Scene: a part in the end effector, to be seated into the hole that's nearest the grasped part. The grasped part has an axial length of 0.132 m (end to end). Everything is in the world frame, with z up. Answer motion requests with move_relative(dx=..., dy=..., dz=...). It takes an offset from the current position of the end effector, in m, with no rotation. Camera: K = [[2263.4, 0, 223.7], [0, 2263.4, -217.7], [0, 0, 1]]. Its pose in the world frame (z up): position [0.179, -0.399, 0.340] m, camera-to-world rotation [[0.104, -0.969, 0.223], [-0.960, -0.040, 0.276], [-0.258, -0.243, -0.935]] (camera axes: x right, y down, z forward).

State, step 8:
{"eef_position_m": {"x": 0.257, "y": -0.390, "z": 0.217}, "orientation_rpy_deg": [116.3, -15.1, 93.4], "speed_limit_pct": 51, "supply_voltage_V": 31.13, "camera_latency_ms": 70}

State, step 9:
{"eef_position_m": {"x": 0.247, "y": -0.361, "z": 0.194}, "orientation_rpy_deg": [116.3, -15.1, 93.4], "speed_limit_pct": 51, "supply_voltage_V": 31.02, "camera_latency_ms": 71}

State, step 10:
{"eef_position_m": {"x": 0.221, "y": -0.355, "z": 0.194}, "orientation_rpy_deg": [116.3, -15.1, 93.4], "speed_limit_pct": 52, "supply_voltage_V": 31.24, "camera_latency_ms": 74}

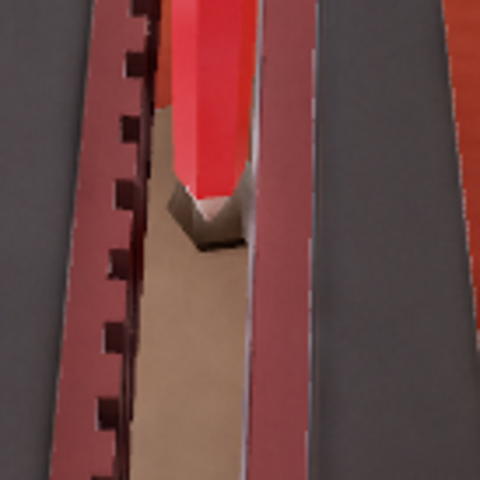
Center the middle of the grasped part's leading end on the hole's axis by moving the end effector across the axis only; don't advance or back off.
move_relative(dx=0.004, dy=-0.001, dz=-0.001)
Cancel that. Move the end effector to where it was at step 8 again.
move_relative(dx=0.036, dy=-0.035, dz=0.023)
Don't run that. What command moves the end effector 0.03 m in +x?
move_relative(dx=0.030, dy=0.000, dz=0.000)
